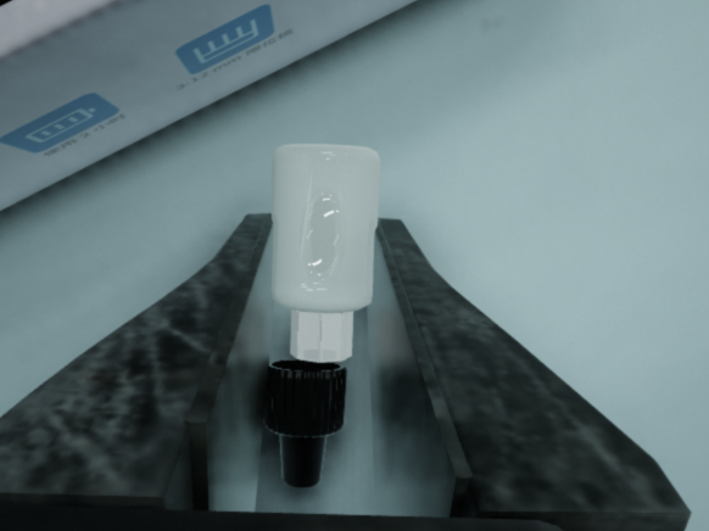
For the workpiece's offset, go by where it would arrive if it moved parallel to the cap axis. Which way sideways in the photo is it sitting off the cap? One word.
right

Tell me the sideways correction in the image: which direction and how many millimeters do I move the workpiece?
Left, 2.9 mm

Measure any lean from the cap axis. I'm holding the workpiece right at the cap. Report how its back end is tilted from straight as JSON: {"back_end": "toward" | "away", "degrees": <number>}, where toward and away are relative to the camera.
{"back_end": "toward", "degrees": 6}

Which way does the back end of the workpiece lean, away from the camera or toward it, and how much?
Toward the camera, 6 degrees.
